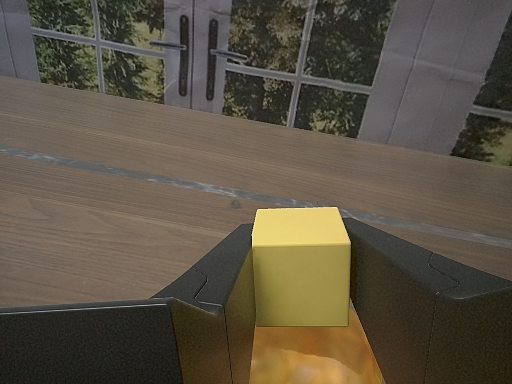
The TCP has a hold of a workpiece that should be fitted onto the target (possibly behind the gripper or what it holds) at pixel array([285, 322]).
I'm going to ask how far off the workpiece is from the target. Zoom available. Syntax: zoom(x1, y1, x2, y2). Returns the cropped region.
zoom(200, 150, 420, 370)
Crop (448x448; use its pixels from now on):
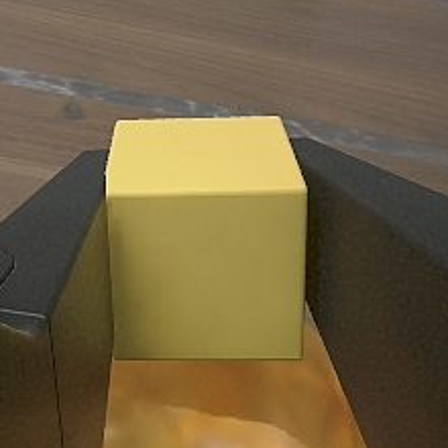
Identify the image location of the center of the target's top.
(174, 350)
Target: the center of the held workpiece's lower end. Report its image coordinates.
(203, 306)
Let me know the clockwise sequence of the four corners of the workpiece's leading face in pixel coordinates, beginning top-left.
(124, 261), (279, 260), (304, 363), (112, 362)
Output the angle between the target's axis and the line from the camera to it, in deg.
44°
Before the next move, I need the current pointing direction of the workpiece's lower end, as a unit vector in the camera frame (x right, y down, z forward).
[0.06, 0.95, 0.31]
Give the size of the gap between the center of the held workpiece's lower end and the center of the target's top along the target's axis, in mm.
6.9 mm
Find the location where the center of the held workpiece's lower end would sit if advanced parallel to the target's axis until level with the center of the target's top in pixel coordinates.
(194, 340)
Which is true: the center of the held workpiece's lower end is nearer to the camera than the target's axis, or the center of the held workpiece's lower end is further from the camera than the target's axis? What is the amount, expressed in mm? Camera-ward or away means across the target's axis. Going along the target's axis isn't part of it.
further, 3.1 mm
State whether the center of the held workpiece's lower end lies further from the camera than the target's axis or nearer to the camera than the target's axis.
further
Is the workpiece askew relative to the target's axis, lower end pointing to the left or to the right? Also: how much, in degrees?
right, 13°
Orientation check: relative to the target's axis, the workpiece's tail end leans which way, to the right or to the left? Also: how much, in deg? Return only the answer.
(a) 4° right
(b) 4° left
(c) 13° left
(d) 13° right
c
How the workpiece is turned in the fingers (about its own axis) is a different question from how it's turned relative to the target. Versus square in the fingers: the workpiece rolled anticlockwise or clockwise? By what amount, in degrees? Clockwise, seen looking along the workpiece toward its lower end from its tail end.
clockwise, 5°
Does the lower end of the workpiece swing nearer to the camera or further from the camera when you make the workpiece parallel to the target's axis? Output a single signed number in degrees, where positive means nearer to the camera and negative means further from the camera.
-7
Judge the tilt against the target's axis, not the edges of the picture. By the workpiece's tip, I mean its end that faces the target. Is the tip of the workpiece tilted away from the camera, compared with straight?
No
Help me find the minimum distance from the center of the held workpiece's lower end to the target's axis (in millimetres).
3.9 mm
